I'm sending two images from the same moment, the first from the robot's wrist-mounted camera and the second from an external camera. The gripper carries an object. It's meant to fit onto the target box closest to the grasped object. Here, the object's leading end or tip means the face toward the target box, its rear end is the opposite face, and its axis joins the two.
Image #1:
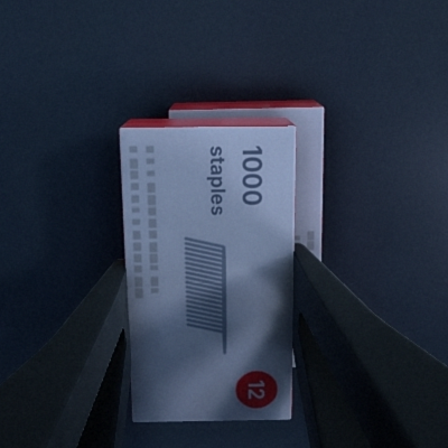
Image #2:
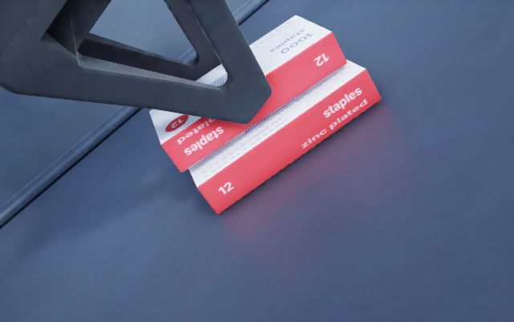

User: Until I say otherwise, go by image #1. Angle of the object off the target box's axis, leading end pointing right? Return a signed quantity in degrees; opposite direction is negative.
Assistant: -1
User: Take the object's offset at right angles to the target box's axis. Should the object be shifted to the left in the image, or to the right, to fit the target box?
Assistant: It should be shifted to the right.
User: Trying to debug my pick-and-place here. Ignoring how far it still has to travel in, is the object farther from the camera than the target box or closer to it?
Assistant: Farther
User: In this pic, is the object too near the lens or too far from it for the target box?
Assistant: Too far
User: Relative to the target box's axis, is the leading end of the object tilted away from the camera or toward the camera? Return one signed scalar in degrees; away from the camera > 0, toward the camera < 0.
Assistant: 1
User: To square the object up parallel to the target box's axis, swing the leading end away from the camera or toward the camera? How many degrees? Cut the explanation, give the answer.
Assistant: 1 degree toward
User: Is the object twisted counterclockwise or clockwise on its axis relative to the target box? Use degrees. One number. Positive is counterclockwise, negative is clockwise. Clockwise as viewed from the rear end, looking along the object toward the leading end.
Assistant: -1
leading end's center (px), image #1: [210, 257]
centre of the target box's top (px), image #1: [247, 245]
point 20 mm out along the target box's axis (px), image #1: [252, 285]
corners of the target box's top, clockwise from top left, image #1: [166, 108], [326, 104], [321, 369], [177, 371]
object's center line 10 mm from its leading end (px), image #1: [210, 276]
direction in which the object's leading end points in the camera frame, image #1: [-0.01, -0.17, 0.99]
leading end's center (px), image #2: [251, 102]
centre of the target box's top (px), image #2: [265, 111]
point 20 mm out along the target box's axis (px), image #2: [236, 65]
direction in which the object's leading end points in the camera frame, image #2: [0.48, 0.75, 0.46]
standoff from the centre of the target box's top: 2.4 mm
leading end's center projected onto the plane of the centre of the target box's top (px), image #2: [254, 108]
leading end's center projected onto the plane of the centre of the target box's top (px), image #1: [210, 253]
